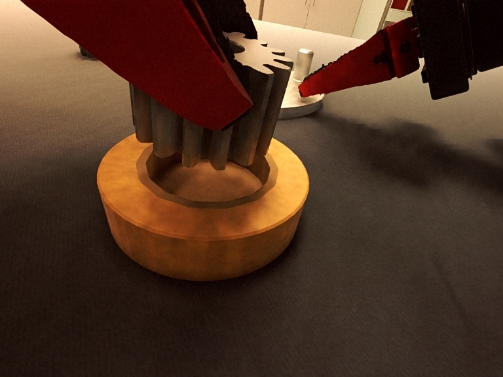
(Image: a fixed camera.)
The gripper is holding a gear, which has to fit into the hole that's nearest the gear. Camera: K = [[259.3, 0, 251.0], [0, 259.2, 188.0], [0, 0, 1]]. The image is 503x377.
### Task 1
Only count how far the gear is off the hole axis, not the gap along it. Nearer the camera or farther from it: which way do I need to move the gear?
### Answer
Farther from it.
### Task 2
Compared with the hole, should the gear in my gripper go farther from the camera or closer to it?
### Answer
It should go farther from the camera.
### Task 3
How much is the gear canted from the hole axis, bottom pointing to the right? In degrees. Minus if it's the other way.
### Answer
-3.9
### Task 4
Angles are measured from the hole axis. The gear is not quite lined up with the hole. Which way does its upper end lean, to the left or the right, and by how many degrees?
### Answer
To the right, 3.9°
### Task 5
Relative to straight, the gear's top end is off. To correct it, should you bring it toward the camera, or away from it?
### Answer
away
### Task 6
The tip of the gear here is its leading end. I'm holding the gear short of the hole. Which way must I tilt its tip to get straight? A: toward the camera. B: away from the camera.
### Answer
A
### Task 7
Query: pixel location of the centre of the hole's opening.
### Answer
(210, 162)
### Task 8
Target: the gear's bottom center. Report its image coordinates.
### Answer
(206, 129)
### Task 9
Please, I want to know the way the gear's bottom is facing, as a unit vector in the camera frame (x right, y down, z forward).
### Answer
[-0.20, 0.74, 0.64]
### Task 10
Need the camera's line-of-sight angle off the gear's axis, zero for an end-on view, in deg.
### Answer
60.6°
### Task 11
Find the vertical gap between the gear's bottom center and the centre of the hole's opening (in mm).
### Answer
14 mm
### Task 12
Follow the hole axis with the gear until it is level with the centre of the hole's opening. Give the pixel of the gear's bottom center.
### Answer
(205, 166)
